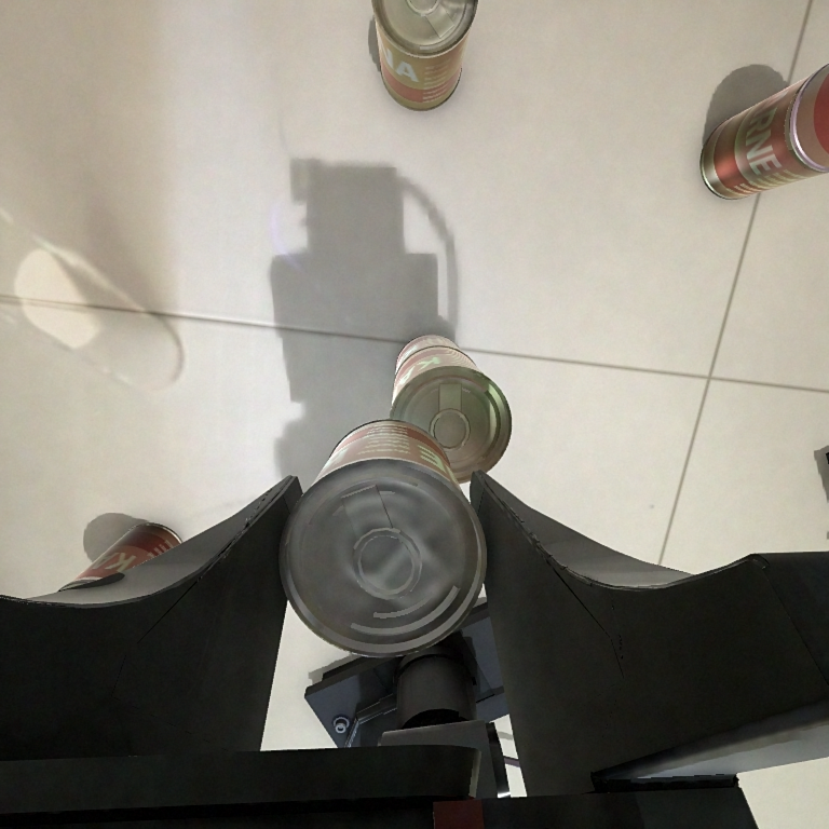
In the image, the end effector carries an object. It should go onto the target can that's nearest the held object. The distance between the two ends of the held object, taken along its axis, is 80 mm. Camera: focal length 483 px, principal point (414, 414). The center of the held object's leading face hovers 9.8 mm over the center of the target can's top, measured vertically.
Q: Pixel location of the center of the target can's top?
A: (450, 427)
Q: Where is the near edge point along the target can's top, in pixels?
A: (445, 365)
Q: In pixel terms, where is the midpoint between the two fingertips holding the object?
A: (384, 468)
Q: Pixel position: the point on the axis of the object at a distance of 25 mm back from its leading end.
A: (387, 498)
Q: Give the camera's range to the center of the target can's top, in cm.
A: 20.9 cm
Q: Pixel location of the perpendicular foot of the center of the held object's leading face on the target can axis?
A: (452, 433)
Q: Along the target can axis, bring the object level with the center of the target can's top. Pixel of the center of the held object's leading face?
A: (389, 473)
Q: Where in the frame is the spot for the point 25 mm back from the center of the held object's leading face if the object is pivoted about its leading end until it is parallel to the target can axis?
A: (386, 507)
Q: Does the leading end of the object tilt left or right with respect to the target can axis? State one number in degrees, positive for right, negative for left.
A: -1
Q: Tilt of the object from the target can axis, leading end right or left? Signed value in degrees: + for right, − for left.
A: -1
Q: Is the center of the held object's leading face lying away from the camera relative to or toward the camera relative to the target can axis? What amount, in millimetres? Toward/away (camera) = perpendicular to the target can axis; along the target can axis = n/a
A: 18 mm away
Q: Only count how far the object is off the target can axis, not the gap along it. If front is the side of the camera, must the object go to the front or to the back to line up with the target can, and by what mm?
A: To the front, 18 mm.
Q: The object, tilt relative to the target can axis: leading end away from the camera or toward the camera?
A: Away
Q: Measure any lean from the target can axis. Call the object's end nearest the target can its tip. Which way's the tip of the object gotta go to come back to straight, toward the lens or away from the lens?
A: Toward
